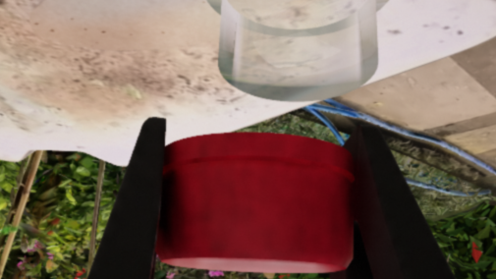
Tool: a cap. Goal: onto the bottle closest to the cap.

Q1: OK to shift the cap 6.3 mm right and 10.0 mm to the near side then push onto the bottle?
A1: Not yet. Tilt the cap's rear end 6.8° to the near side, pivoting on its leading end. Then make that move, and guide it straight on.
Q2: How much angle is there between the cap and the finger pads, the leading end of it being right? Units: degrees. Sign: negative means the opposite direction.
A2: -0.2
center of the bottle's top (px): [297, 67]
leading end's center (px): [255, 158]
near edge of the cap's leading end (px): [253, 131]
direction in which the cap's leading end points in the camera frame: [0.04, -0.97, 0.24]
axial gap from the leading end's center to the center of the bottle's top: 11.8 mm
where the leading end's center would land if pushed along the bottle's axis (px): [258, 95]
